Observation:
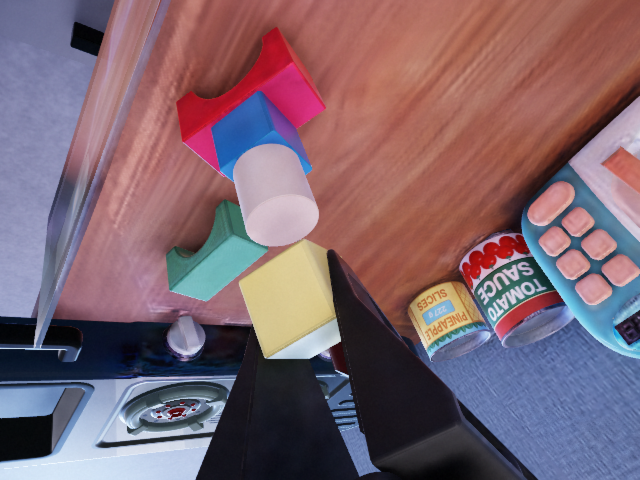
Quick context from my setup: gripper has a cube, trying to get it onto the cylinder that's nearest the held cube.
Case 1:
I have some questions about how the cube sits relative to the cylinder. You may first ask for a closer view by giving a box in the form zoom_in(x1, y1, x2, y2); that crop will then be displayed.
zoom_in(200, 180, 410, 390)
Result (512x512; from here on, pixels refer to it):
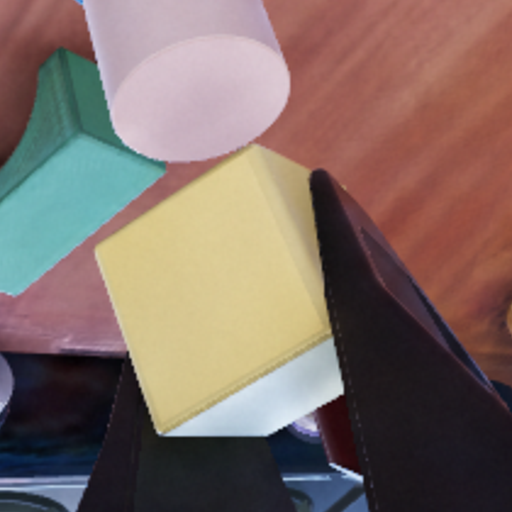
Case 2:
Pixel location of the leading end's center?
(225, 213)
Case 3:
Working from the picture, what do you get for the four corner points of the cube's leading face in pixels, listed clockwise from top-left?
(86, 246), (251, 137), (348, 183), (203, 274)
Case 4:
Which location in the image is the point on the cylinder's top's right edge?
(291, 76)
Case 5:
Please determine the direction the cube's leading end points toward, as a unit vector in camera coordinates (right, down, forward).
[-0.39, -0.82, 0.42]
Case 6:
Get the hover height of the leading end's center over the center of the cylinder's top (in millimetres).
19.7
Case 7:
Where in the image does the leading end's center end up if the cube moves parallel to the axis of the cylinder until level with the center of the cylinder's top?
(195, 114)
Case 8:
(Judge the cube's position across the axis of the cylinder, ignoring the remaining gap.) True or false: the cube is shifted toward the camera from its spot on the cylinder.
False
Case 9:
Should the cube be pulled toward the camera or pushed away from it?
pulled
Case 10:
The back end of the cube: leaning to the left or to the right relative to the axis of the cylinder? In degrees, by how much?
5 deg right
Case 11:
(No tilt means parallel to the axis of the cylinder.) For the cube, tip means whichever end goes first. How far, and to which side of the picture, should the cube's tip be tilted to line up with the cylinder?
5° to the right
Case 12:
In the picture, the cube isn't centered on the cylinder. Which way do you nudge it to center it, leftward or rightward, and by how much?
Rightward, 1.7 mm
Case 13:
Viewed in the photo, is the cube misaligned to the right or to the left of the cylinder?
Left
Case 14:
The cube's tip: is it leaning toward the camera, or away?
toward
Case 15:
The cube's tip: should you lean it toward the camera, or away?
away
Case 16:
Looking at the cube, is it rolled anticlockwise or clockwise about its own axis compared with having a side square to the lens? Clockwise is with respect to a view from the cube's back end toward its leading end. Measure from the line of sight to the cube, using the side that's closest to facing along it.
Anticlockwise
